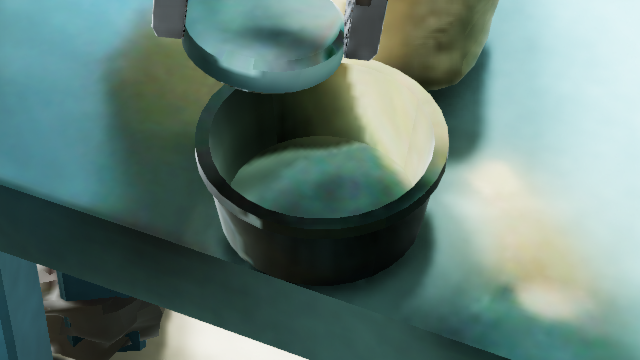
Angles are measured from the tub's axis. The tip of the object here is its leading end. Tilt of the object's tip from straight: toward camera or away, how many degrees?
Toward, 4°

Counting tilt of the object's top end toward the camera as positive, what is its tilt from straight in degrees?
-4°

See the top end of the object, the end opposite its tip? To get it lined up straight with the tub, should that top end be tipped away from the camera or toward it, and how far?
Toward the camera, 4 degrees.

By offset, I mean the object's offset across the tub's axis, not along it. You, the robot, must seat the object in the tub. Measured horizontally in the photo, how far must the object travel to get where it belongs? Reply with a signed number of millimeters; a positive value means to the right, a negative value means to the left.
+16.2 mm

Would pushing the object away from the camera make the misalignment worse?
Yes

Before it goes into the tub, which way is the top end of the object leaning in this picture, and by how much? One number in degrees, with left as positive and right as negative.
-8°

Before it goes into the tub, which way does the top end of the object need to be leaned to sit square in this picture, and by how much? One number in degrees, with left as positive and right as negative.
8°

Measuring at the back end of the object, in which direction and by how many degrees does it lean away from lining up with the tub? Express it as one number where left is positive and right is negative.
-8°
